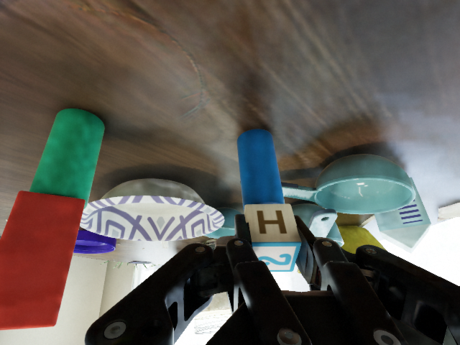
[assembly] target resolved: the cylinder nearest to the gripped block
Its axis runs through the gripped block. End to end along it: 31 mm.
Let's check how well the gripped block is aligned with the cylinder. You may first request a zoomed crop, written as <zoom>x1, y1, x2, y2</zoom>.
<zoom>200, 190, 300, 290</zoom>
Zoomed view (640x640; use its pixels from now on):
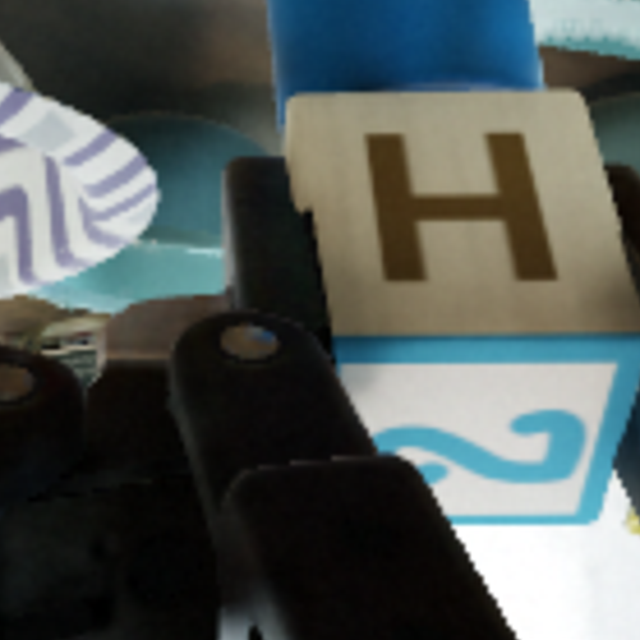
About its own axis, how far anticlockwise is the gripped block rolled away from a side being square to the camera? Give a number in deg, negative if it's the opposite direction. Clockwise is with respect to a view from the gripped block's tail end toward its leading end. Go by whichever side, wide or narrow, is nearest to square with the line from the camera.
-11
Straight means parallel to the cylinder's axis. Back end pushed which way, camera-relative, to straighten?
Away from the camera.
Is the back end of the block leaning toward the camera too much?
Yes
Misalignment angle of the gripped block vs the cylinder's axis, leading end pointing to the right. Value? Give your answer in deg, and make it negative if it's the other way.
-1
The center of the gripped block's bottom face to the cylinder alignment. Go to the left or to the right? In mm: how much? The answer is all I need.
0 mm
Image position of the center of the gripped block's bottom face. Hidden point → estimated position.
(420, 184)
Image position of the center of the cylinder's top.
(413, 129)
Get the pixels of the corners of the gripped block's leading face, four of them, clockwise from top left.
(282, 88), (582, 83), (544, 269), (274, 274)
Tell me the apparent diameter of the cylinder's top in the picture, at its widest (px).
270
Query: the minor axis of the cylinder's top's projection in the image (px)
89
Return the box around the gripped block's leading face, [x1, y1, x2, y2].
[274, 83, 582, 274]
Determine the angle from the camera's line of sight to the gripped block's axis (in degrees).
49
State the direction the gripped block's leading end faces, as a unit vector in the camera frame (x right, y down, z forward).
[-0.02, -0.62, 0.79]
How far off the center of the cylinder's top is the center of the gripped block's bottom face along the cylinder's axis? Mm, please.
6 mm
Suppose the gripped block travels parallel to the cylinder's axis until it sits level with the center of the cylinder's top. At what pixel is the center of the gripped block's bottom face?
(412, 128)
